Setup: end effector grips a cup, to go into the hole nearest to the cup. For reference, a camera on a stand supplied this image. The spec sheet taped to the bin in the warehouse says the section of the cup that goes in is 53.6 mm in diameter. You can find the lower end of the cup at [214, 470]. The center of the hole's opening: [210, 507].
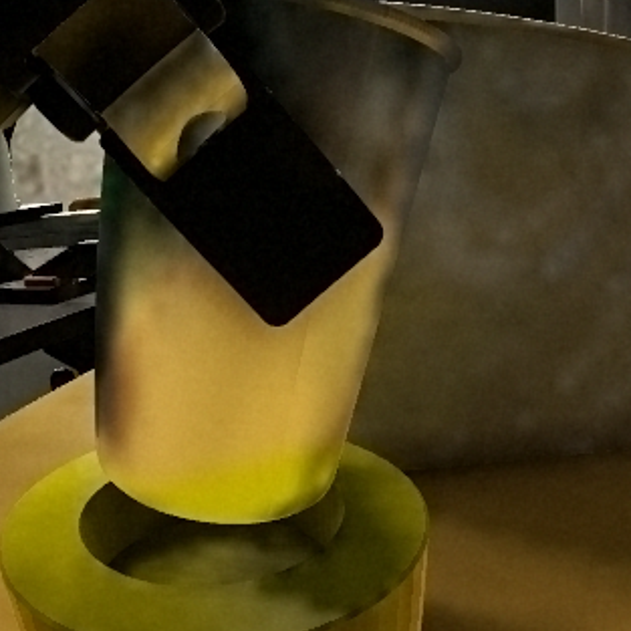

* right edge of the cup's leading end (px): [322, 478]
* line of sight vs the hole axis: 61 degrees
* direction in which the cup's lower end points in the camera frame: [-0.19, 0.92, 0.33]
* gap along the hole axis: 4.7 mm
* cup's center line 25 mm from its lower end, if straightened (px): [206, 359]
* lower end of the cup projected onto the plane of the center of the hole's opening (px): [215, 489]
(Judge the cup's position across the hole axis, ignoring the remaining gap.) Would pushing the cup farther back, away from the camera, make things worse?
Yes
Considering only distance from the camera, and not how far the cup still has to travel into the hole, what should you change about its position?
Move it closer to the camera
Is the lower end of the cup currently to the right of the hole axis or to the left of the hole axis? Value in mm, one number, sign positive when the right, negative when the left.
1.5
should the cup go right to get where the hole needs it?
no
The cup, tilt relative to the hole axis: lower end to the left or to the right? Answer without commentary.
left
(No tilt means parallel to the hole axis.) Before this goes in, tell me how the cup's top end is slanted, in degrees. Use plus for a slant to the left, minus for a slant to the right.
-10°
